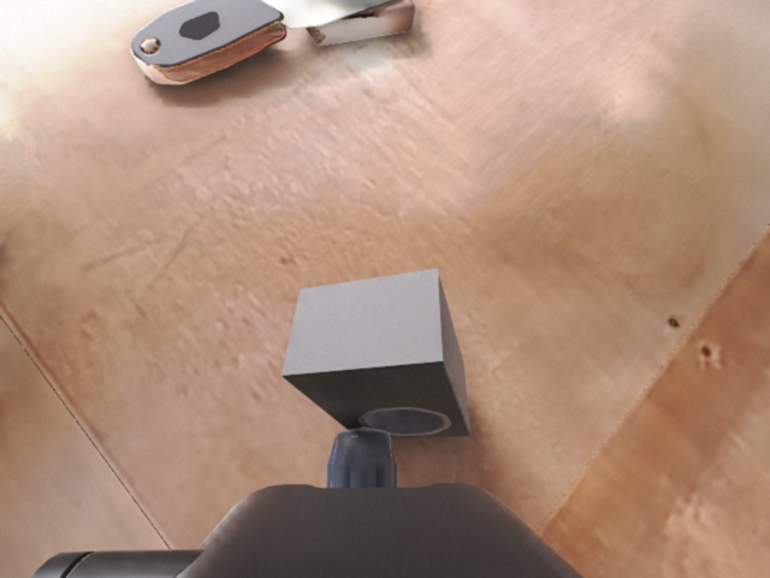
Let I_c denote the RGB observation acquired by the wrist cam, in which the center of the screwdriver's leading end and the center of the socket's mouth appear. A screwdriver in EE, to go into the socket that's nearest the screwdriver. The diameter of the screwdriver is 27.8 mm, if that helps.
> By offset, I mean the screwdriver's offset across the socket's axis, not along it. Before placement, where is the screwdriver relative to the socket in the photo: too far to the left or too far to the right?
It's too far to the left.

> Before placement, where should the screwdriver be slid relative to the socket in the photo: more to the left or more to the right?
It should be slid more to the right.

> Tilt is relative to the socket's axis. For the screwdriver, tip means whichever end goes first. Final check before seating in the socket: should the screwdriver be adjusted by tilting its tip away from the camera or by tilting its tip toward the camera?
It should be adjusted by tilting its tip 15.8° away from the camera.

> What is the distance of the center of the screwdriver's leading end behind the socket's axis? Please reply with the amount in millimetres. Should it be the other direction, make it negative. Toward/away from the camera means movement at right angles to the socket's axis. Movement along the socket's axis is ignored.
+1

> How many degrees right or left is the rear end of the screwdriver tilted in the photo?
2.5° right.

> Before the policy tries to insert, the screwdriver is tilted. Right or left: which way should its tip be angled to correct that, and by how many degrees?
Right, 2.5 degrees

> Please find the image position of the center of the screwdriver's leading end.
(362, 426)

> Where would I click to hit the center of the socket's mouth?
(404, 422)

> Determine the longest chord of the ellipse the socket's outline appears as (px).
81

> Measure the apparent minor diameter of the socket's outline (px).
25

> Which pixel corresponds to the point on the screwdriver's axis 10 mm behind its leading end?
(362, 452)

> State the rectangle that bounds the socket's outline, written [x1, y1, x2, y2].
[364, 409, 445, 434]

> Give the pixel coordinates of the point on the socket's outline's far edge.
(402, 434)

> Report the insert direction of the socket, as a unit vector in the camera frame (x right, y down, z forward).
[0.04, -0.81, 0.59]

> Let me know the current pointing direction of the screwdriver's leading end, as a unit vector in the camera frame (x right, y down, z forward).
[0.00, -0.94, 0.35]

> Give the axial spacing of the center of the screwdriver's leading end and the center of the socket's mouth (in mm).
2

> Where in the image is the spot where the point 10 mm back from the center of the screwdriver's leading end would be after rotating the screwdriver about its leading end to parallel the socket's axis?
(361, 452)

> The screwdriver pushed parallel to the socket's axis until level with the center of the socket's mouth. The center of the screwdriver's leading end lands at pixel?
(363, 422)
